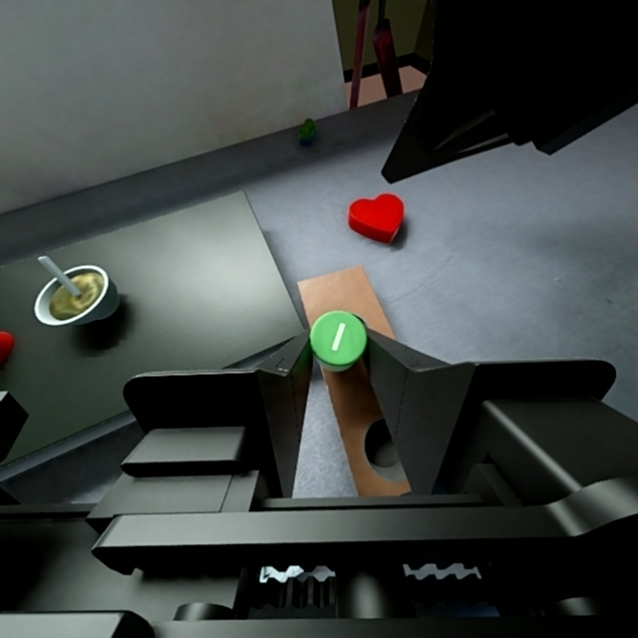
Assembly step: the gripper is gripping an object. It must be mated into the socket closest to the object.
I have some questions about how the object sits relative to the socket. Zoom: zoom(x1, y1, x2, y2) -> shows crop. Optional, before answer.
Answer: zoom(270, 300, 410, 440)
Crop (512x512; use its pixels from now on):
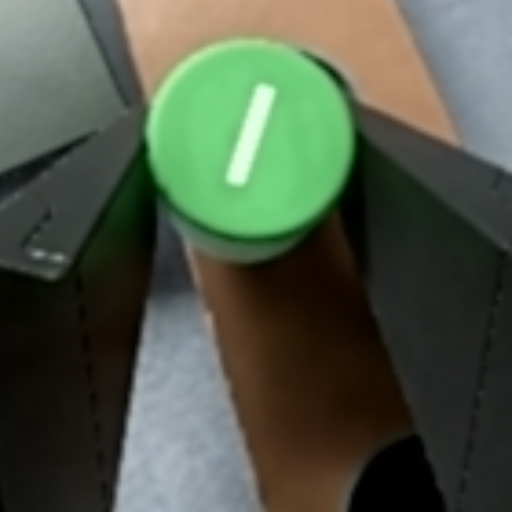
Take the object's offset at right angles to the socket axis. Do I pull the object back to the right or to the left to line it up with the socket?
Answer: right
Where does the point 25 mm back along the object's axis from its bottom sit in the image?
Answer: (249, 140)
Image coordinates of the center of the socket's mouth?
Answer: (286, 119)
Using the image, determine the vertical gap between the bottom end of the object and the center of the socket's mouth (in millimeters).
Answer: 9.0 mm
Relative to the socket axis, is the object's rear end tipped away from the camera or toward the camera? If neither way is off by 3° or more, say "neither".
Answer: neither
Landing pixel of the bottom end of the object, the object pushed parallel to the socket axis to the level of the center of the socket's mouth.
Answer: (238, 188)
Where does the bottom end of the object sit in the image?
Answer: (240, 177)
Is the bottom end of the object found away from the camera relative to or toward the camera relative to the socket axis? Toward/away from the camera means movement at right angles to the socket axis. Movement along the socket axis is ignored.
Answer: Toward
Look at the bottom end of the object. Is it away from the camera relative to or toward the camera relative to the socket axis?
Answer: Toward
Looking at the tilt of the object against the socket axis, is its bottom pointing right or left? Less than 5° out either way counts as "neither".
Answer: neither
